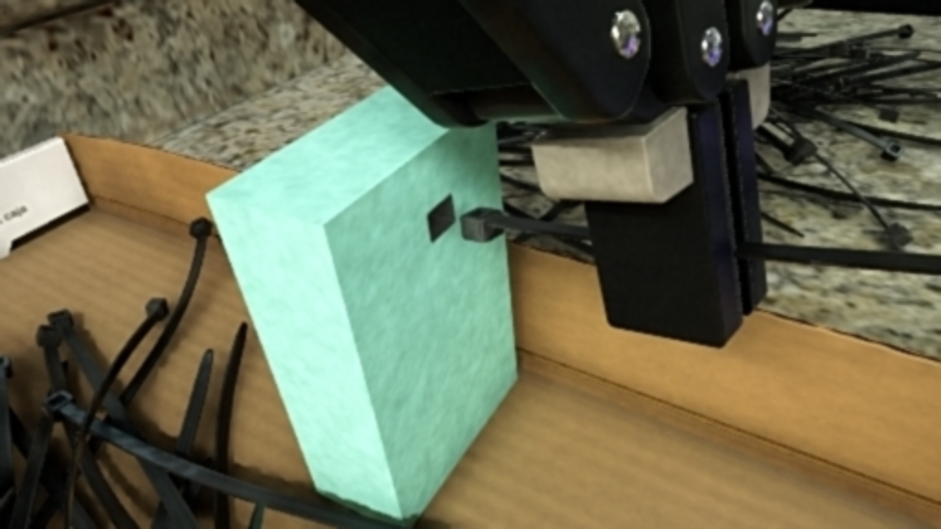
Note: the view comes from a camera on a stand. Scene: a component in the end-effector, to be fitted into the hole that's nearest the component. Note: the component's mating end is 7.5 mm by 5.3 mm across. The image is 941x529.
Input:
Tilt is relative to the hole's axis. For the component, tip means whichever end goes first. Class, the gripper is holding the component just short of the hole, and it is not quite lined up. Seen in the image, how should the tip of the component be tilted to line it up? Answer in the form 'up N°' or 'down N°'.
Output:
up 3.8°
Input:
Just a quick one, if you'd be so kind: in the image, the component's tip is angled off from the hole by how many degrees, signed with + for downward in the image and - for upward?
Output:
+3.8°
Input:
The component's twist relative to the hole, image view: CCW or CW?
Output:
CW
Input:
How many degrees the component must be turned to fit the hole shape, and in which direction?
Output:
9.3° counterclockwise
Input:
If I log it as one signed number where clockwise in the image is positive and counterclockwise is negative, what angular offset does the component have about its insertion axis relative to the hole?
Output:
9.3°
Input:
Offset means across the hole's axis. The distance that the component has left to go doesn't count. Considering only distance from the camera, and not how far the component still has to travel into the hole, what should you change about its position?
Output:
Move it farther from the camera
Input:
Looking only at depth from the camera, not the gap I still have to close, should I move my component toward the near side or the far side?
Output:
Toward the far side.
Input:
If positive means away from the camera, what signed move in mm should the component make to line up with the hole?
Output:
+2 mm
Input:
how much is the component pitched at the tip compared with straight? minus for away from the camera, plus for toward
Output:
-13.6°
